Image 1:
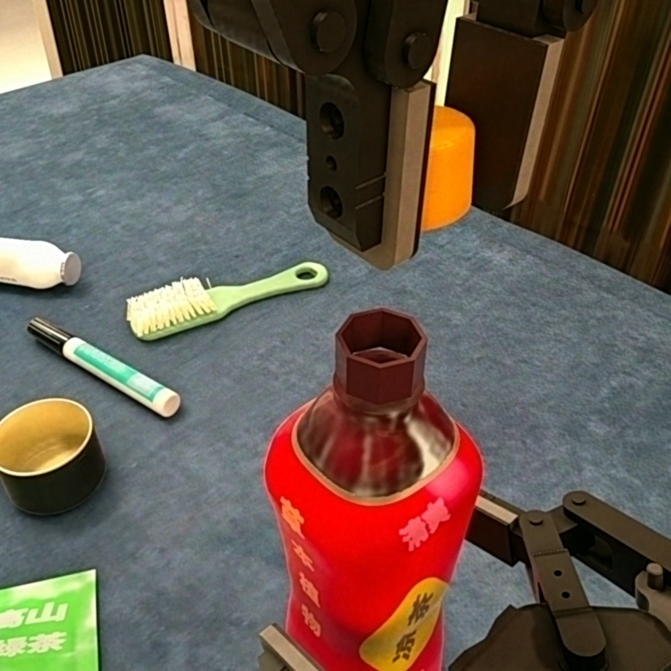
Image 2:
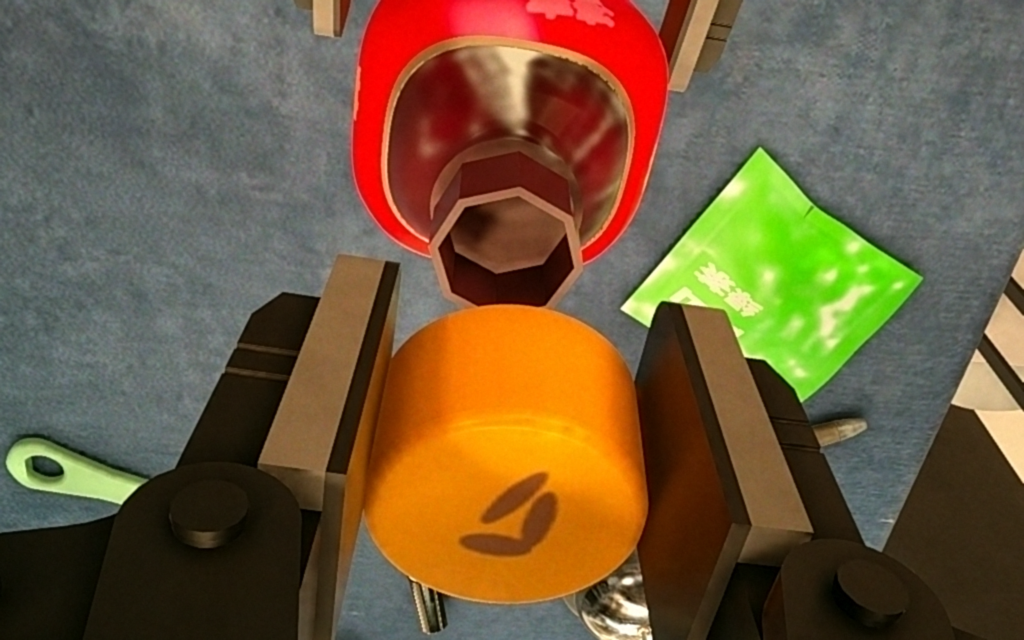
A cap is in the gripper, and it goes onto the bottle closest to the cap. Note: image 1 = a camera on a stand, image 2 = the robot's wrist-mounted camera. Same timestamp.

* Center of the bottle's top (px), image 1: [381, 336]
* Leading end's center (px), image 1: [403, 201]
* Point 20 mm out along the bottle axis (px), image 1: [384, 276]
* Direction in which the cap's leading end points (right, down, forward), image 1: [0.06, 0.80, 0.60]
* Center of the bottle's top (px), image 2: [506, 258]
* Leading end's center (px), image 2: [507, 404]
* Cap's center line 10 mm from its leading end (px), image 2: [506, 466]
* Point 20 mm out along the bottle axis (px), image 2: [506, 326]
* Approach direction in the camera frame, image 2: [0.00, -0.54, 0.84]
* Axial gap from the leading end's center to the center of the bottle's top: 43.0 mm
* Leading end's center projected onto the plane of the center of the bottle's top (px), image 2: [508, 235]
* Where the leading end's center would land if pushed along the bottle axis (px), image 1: [392, 342]
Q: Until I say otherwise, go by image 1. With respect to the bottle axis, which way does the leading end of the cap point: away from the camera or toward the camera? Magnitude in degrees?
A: 3 degrees toward
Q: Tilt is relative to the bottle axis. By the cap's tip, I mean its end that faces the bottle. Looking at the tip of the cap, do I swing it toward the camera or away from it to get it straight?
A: Away
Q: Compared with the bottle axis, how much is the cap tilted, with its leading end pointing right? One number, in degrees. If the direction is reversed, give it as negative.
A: 4
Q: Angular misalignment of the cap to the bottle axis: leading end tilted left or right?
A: Right
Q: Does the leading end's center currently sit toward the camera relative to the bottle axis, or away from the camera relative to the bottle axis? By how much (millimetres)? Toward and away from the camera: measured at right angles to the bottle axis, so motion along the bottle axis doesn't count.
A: 2.4 mm toward
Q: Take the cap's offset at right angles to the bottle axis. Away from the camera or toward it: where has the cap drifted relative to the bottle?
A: Toward it
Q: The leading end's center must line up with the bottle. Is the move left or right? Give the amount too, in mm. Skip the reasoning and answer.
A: 3.2 mm left
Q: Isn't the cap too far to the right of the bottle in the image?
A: Yes
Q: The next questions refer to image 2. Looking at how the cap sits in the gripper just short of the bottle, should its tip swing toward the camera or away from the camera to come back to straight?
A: Its tip should swing 5° away from the camera.
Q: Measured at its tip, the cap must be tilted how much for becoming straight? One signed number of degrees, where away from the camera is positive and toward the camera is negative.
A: +5°
